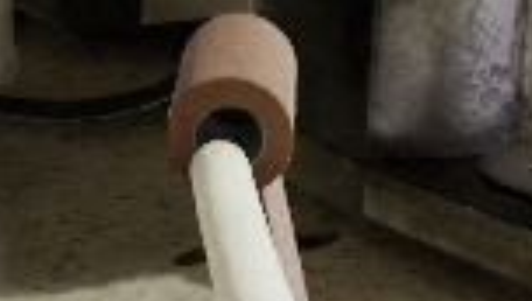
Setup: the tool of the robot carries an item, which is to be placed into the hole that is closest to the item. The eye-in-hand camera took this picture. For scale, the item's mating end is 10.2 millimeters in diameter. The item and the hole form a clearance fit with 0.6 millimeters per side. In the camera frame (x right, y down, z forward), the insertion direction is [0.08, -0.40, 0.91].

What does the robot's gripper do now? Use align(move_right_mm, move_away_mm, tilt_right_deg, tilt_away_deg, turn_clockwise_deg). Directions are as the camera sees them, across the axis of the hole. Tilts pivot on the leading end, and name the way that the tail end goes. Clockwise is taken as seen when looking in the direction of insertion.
align(1.0, -5.0, -6, 2, 0)
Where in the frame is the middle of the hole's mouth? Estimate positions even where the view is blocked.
(229, 138)
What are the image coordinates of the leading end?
(219, 166)
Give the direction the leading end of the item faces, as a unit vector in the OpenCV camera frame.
[-0.03, -0.38, 0.92]
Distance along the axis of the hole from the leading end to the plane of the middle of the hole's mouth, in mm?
0.3 mm
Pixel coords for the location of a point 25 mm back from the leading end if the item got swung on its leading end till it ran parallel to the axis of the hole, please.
(211, 220)
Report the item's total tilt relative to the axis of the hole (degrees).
6
